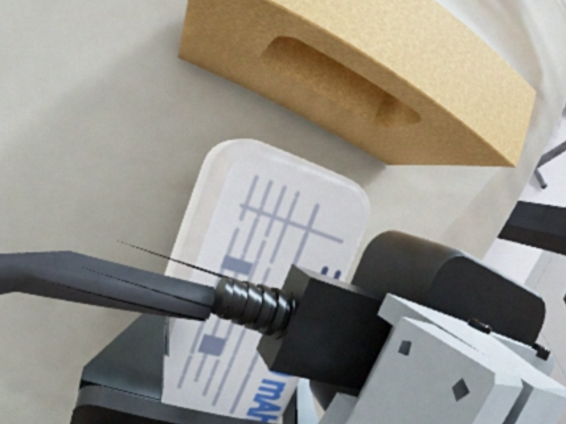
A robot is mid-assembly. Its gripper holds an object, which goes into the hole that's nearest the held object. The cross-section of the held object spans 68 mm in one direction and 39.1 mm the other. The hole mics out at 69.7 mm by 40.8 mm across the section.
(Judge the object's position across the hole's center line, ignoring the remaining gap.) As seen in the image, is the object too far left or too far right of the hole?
Too far left
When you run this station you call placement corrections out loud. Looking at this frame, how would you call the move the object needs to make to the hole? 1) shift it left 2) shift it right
2
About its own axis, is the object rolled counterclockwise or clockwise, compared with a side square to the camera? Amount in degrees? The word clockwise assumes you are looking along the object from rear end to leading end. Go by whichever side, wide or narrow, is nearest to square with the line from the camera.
clockwise, 19 deg
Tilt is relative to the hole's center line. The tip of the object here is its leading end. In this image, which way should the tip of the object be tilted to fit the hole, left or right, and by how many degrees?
Right, 3 degrees
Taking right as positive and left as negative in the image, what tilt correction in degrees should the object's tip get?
3°
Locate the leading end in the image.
(296, 159)
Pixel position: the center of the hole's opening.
(339, 86)
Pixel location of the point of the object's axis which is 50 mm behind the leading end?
(254, 272)
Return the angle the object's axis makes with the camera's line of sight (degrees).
85 deg
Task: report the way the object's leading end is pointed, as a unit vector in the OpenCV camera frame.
[0.34, -0.92, -0.17]
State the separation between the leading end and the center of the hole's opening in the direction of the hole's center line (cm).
3.72 cm
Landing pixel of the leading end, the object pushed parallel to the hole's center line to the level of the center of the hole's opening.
(330, 81)
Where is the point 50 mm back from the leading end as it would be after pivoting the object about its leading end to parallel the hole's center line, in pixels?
(247, 271)
